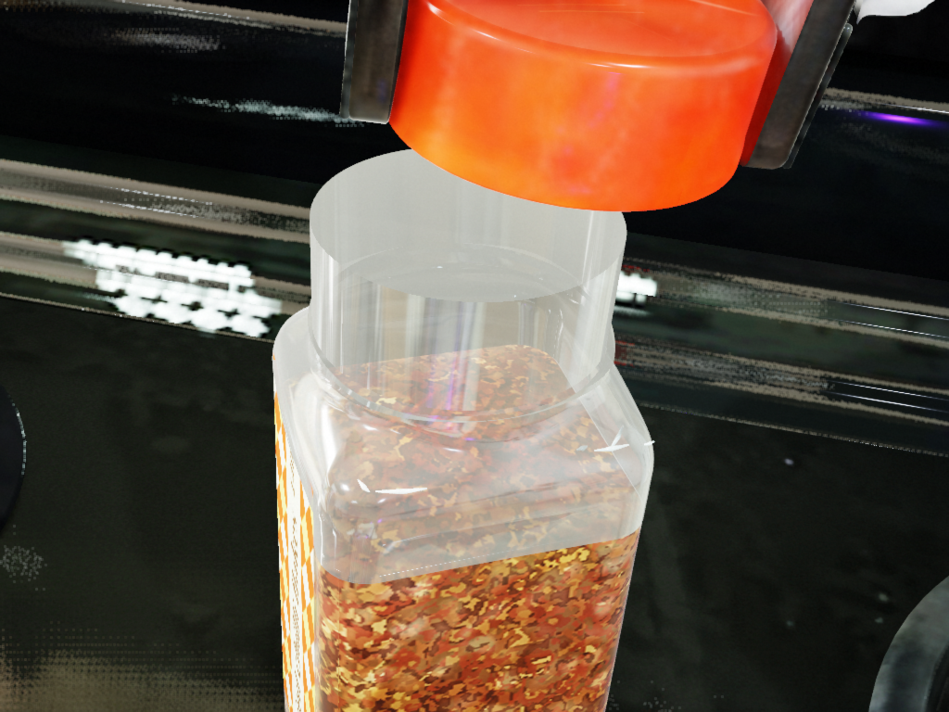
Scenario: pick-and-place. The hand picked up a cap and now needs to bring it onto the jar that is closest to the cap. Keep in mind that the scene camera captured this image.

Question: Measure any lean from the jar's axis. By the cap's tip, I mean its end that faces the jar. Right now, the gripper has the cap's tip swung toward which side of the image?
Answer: Left
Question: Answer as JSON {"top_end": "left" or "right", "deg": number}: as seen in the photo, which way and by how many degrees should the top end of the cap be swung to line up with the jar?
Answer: {"top_end": "left", "deg": 4.6}
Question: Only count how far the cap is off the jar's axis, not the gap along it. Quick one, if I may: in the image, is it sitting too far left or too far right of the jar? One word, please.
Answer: right
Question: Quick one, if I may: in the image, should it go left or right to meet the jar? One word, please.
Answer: left
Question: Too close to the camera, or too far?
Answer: Too far.
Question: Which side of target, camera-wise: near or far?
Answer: Far.
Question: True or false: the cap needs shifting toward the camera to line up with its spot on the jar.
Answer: True
